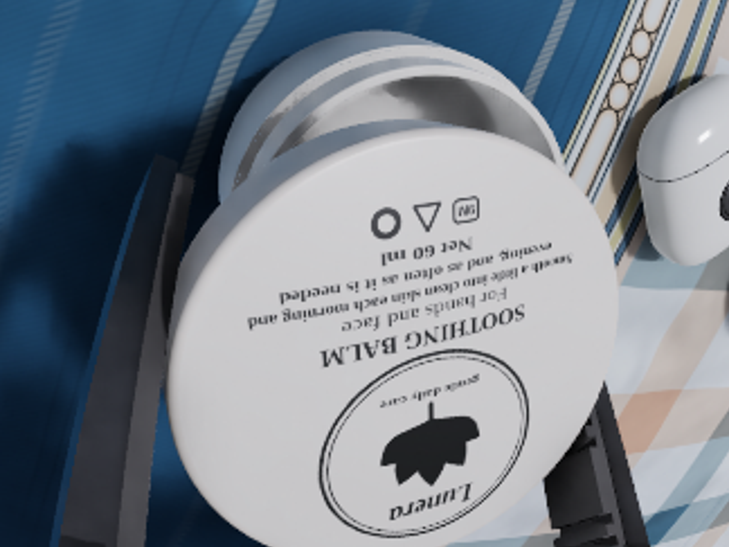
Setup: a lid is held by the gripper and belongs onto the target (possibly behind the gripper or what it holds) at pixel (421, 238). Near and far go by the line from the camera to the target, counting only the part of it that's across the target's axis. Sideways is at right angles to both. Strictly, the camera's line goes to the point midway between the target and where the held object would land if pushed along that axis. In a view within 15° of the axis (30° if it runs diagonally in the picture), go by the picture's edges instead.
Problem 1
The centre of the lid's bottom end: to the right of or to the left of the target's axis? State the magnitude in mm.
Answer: left, 14 mm
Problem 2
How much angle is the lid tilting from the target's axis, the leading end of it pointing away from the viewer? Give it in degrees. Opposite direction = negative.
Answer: +6
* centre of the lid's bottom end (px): (394, 345)
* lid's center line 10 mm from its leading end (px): (423, 373)
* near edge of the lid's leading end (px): (255, 171)
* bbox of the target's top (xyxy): [245, 67, 568, 377]
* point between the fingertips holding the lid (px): (381, 259)
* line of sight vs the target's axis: 34°
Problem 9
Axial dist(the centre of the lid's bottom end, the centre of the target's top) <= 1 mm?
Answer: no
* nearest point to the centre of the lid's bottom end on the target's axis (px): (474, 297)
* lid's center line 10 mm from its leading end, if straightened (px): (418, 384)
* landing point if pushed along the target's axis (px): (353, 277)
